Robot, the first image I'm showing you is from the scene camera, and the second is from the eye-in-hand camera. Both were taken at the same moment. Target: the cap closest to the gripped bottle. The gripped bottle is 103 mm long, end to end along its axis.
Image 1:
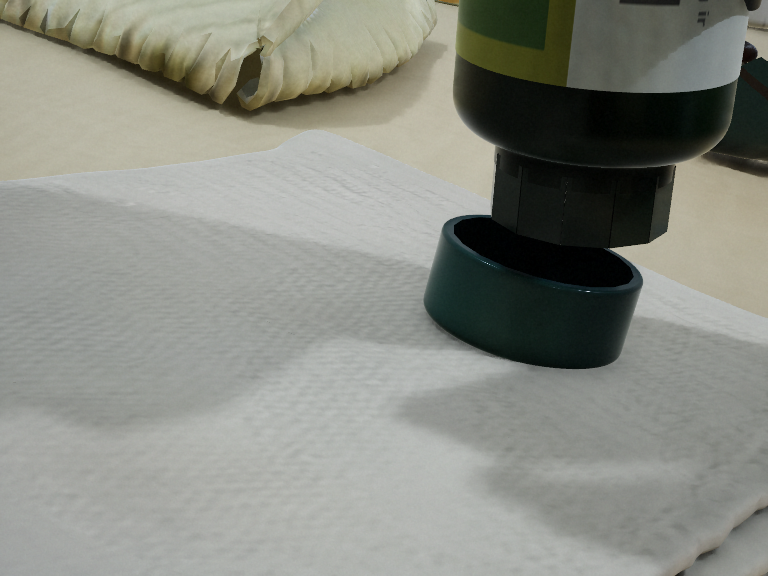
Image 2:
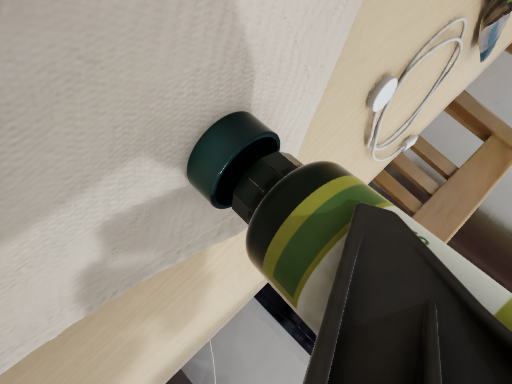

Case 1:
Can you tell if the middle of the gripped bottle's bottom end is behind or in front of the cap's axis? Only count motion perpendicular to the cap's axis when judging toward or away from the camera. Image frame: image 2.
Behind
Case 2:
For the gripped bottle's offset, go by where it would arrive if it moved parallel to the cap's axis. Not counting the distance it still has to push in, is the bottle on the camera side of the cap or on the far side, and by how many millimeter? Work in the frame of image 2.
On the far side, 5 mm.
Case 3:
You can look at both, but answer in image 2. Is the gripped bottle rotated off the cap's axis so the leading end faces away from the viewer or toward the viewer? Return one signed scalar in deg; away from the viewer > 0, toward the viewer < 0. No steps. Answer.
+10
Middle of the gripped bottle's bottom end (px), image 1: (577, 217)
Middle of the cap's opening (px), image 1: (543, 251)
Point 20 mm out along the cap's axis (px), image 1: (572, 150)
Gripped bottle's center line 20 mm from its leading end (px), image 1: (589, 113)
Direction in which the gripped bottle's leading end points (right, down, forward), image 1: [-0.06, 0.93, 0.36]
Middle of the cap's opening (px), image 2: (247, 172)
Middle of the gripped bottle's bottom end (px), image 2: (264, 185)
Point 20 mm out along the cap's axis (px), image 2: (282, 203)
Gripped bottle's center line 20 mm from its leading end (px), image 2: (297, 215)
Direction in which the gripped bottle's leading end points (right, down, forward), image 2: [-0.62, -0.57, 0.54]
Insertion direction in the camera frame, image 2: [-0.69, -0.62, 0.38]
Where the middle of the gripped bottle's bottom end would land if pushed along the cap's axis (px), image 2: (251, 174)
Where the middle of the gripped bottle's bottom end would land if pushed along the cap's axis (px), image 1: (566, 255)
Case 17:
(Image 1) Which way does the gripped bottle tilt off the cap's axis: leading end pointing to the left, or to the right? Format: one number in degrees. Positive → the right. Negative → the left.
+9
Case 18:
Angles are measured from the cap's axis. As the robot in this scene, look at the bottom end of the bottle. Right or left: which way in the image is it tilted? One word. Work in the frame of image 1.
right
